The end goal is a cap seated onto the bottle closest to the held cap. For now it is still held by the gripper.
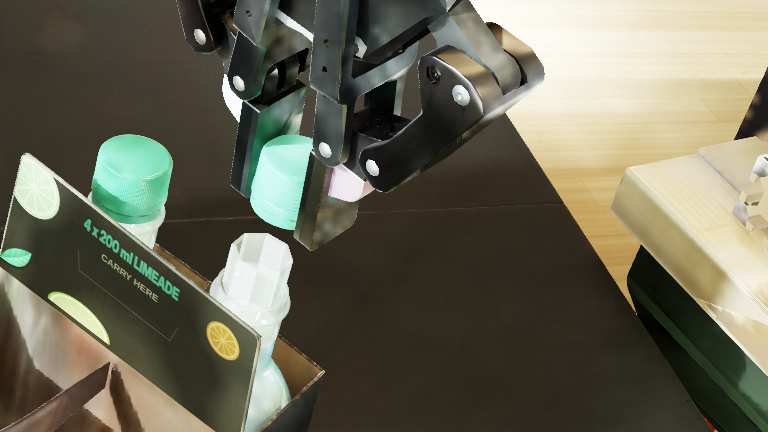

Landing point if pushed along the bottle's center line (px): (278, 242)
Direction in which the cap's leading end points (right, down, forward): [-0.23, 0.77, 0.59]
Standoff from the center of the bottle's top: 15.6 mm
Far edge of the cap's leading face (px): (293, 183)
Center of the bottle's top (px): (262, 252)
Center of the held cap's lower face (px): (288, 205)
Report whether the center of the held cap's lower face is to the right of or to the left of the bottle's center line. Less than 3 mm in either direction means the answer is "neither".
Right
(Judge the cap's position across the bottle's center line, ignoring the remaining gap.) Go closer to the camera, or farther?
Closer.
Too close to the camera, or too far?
Too far.
